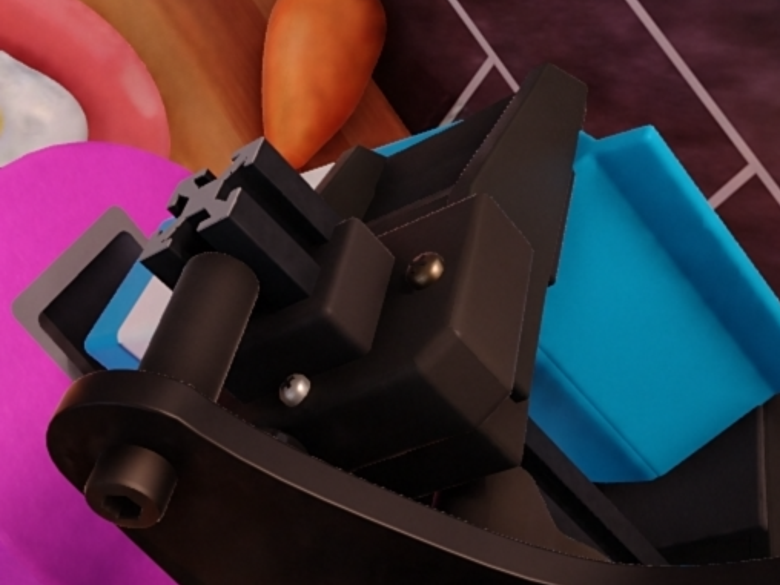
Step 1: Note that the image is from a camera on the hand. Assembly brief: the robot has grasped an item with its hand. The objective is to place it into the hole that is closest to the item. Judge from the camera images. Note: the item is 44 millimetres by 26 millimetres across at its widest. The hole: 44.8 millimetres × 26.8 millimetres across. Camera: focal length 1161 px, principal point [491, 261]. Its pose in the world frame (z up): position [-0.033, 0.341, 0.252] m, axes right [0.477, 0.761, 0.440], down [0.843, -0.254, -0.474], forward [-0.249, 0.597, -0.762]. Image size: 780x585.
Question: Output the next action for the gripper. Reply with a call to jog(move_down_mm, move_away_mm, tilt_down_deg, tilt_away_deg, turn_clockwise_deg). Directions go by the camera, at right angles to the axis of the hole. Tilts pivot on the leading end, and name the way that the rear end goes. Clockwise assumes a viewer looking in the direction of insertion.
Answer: jog(-1.8, -1.8, -9, 12, 13)
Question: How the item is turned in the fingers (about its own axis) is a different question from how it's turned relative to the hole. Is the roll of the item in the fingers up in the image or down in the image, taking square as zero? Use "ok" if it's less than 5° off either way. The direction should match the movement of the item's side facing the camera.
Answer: ok
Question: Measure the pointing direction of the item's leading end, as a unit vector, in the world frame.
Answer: [-0.37, -0.24, -0.90]
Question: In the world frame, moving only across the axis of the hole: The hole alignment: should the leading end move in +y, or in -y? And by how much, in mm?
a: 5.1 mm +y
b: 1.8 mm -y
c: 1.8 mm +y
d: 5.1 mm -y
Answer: b
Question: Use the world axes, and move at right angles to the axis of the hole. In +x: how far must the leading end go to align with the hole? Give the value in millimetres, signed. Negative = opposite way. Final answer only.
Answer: -1.3
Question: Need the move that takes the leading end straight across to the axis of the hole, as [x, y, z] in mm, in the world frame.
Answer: [-1.3, -1.8, 1.2]
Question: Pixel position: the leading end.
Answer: [222, 366]
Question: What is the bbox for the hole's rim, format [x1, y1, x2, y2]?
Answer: [33, 226, 289, 531]
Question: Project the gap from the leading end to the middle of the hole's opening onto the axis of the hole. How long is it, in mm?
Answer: 8.5 mm
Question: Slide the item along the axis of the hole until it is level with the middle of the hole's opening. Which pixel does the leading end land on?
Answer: [185, 382]
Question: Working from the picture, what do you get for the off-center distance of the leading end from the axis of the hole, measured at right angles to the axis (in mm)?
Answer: 2.5 mm
